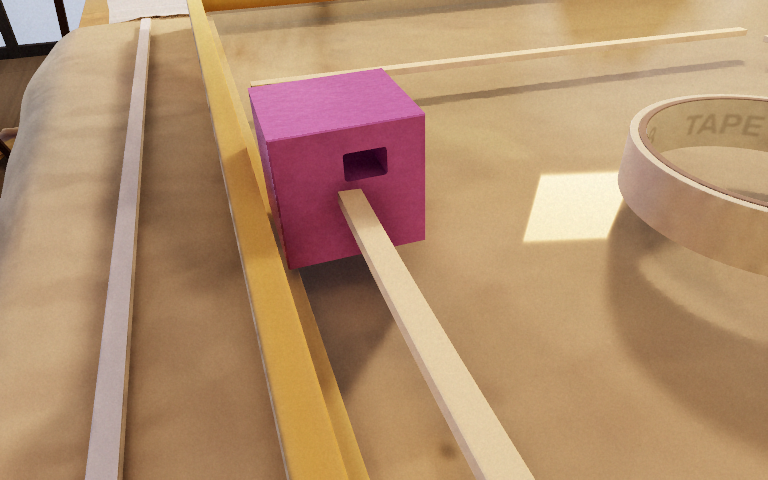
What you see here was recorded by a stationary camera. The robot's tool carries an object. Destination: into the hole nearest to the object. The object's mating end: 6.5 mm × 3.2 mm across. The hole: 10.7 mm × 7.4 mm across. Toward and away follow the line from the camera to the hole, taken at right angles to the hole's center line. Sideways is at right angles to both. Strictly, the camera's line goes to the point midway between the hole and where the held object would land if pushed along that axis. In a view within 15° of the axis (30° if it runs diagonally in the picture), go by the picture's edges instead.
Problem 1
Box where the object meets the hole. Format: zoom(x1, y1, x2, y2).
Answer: zoom(280, 130, 450, 300)
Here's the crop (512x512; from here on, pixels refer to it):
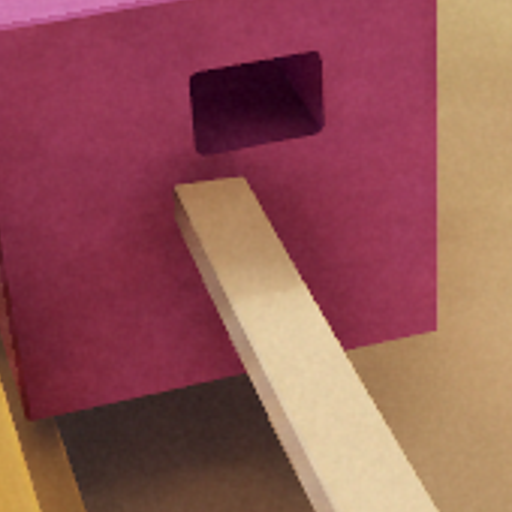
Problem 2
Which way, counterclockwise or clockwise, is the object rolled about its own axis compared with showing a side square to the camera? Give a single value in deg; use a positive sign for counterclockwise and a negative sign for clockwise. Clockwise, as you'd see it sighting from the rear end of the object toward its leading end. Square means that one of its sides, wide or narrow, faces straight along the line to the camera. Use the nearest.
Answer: -26
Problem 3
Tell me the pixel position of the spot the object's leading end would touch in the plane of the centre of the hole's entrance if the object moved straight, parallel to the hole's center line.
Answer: (203, 186)
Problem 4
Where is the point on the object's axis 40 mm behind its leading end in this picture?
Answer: (387, 489)
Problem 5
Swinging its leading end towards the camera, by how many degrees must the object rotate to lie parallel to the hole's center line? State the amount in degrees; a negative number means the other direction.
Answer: 2
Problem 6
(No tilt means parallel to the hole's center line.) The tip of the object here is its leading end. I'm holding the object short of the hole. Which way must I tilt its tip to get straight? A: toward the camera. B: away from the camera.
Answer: A
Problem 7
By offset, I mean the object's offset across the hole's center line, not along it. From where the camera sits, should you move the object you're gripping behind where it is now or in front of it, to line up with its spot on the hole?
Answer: In front
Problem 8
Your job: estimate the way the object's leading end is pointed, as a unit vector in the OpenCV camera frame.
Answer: [-0.32, -0.50, 0.80]
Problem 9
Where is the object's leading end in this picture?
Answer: (209, 198)
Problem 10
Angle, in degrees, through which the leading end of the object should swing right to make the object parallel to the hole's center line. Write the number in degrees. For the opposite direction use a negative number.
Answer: 2
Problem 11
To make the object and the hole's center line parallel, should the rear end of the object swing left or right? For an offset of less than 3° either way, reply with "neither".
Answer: neither
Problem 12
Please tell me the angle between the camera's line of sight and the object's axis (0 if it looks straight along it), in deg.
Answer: 31°
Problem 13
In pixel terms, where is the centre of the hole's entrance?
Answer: (258, 103)
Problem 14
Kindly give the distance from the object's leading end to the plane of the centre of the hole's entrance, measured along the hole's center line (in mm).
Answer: 1.9 mm
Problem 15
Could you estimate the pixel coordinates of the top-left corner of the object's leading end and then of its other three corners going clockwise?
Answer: (171, 185), (244, 174), (245, 210), (173, 222)
